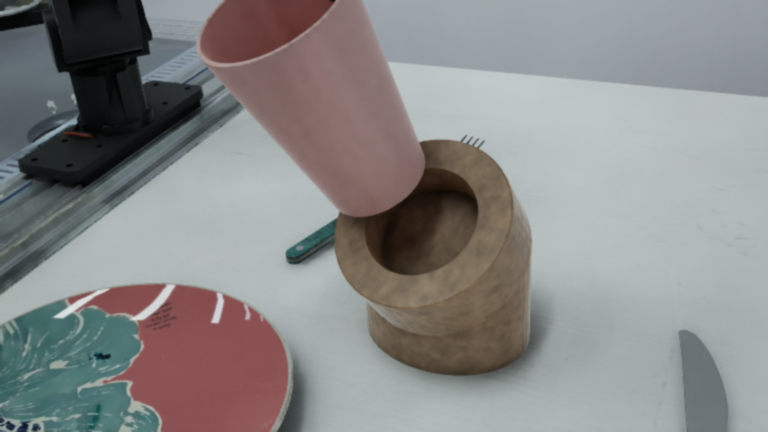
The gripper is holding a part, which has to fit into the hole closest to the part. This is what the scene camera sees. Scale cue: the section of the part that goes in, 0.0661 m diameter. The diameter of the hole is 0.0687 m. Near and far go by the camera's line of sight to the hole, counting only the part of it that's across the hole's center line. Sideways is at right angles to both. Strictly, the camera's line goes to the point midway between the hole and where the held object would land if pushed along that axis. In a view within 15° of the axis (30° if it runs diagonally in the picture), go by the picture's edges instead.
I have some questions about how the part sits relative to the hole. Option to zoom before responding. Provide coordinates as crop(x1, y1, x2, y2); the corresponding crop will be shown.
crop(190, 0, 570, 380)
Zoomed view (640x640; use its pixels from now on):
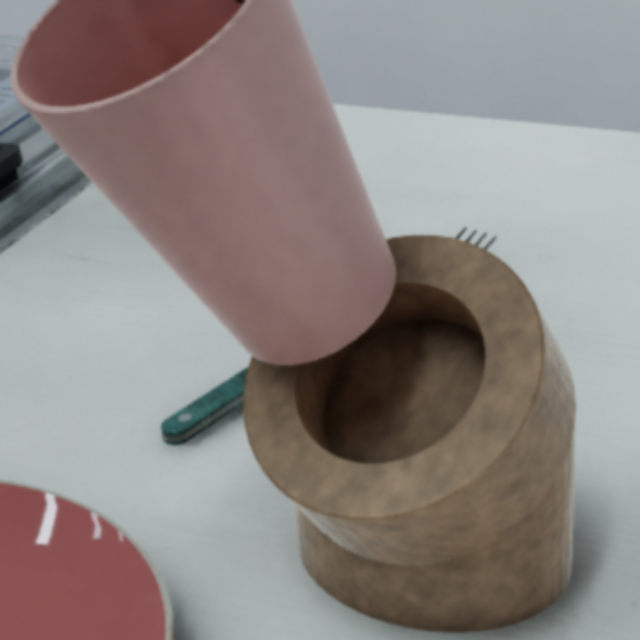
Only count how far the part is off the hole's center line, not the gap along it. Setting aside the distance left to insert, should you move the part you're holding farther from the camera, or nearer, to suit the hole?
Nearer
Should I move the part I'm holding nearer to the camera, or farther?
I should move it nearer.
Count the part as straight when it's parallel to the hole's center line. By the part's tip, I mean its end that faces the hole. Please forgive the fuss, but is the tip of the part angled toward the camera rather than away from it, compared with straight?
Yes
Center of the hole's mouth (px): [387, 370]
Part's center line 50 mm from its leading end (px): [253, 199]
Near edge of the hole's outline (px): [441, 439]
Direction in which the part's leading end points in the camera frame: [0.42, 0.64, 0.64]
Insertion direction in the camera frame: [0.38, 0.46, 0.80]
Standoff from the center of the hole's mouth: 7.5 mm
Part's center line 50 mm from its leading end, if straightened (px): [257, 224]
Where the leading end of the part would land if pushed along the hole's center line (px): [325, 311]
